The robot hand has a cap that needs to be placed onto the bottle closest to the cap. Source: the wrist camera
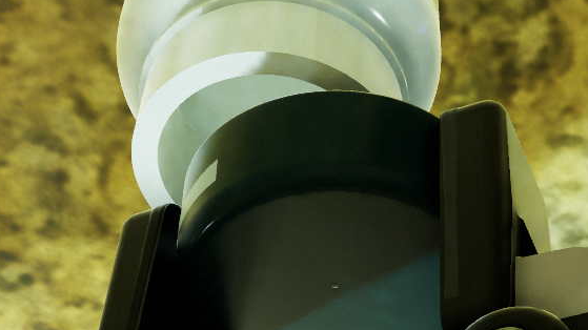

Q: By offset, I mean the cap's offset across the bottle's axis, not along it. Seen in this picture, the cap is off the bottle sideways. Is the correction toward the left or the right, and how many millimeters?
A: Toward the left, 10 mm
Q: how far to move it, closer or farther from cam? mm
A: farther, 1 mm
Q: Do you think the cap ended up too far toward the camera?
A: Yes
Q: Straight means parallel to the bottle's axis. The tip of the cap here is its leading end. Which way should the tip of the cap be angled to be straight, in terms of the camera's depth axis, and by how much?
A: Away from the camera, 7.6°
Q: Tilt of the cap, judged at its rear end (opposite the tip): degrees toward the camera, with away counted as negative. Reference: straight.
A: -7.6°
